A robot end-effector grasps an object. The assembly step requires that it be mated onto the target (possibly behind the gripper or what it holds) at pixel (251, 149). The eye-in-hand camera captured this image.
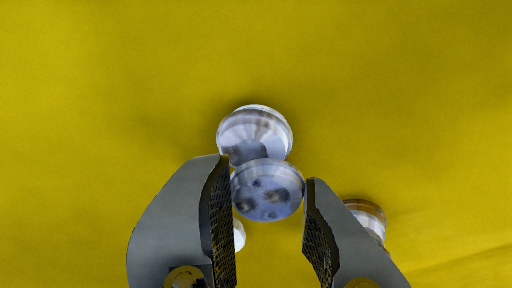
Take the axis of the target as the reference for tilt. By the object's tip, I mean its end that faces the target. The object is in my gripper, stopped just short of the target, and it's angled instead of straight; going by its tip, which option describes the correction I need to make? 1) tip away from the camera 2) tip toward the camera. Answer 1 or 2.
2

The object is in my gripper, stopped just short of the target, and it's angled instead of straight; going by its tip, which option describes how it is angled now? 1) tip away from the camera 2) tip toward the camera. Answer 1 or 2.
1

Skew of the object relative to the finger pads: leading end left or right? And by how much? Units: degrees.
left, 0.5°

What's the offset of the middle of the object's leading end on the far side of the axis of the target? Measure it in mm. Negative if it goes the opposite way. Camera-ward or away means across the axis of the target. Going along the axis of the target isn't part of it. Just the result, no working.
7.4

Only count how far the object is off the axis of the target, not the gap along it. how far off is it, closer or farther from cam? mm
farther, 7.4 mm

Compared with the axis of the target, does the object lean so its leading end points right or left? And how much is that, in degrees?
left, 8.8°

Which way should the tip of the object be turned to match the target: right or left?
Right

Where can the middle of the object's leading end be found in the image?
[265, 185]

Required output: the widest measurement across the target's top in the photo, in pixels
69 px

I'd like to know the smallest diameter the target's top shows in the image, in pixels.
49 px

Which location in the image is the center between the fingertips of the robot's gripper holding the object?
[266, 183]

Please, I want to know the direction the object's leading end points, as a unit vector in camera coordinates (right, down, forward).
[-0.03, -0.65, 0.76]

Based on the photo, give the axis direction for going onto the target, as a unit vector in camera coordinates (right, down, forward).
[0.12, -0.67, 0.73]

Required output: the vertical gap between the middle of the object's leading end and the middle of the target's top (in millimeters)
7.9 mm

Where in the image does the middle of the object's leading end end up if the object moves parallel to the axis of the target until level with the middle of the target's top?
[268, 168]

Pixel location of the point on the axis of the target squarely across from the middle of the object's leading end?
[248, 166]
